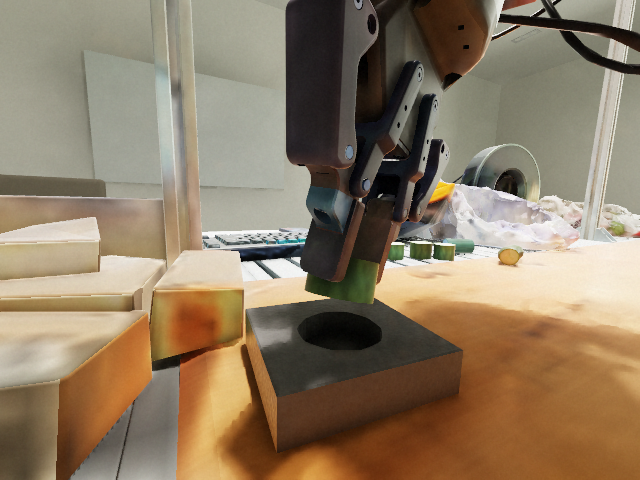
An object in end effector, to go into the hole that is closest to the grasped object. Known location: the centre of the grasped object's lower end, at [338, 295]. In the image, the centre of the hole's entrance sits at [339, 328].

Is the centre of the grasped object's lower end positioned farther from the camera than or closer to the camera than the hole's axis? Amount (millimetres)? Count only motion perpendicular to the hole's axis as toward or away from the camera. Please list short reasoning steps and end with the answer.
Bottom at [338, 295], hole at [339, 328]
Gap along the axis ≈ 11.8 mm
Pushed straight in, it lands at [338, 317]
Its miss has a component of 10.9 px farther from the camera
Scale that way ≈ 0.87 px/mm
Offset = 10.9 / 0.87 = 12.5 mm
So: Farther, 12.5 mm
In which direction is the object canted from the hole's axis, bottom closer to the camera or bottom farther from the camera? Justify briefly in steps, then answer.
If it were straight, the object would be seen about 70° from end-on
It's seen about 85° from end-on
Its top leans 85 - 70 = 15° farther from the camera, so its bottom points closer to the camera
So: Closer
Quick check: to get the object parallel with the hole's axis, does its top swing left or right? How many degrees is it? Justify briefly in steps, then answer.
Bottom at [338, 295]
10 mm back along its center line: [342, 276]
If it were straight, that would be at [339, 277]
The difference has a component of 2.6 px right
At about 1.93 px/mm, that's 2.6 / 1.93 = 1.3 mm
Its top leans asin(1.3 / 10) = 7° that way, so its bottom points left
So: Left, 7 degrees
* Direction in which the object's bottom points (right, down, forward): [-0.18, 0.98, -0.10]
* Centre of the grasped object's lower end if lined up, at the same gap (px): [340, 305]
